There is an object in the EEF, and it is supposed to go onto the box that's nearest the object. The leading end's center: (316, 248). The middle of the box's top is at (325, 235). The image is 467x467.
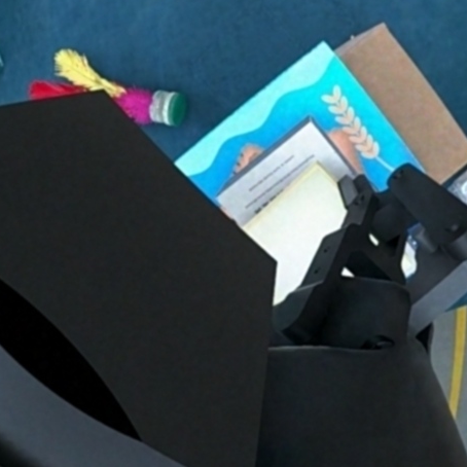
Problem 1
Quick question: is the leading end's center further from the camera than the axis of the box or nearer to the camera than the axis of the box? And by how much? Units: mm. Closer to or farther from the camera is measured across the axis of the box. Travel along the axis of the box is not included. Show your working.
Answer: Leading end at (316, 248), box at (325, 235)
Gap along the axis ≈ 2.1 mm
Pushed straight on, it lands at (316, 246)
Its miss has a component of 10.1 px further from the camera
Scale that way ≈ 1.59 px/mm
Offset = 10.1 / 1.59 = 6.4 mm
So: 6.4 mm further

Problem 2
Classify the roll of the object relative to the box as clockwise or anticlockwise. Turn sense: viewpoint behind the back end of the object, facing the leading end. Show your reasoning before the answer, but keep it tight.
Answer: Across its leading end, its midline runs from (271, 284) to (364, 207)
Matched to the box, that would run from (267, 281) to (367, 211)
So it's rolled about 5° anticlockwise
So: Anticlockwise

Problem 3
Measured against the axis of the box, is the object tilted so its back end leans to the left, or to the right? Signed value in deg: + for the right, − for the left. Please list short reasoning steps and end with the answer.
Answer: Leading end at (316, 248)
10 mm back along its center line: (317, 257)
If it were straight, that would be at (316, 257)
The difference has a component of 0.3 px to the right
At about 1.9 px/mm, that's 0.3 / 1.9 = 0.2 mm
Its back end leans asin(0.2 / 10) = 1° that way, so its leading end points to the left
So: 1
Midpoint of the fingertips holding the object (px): (300, 237)
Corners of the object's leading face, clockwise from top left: (223, 243), (317, 158), (405, 249), (314, 319)
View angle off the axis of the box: 26°
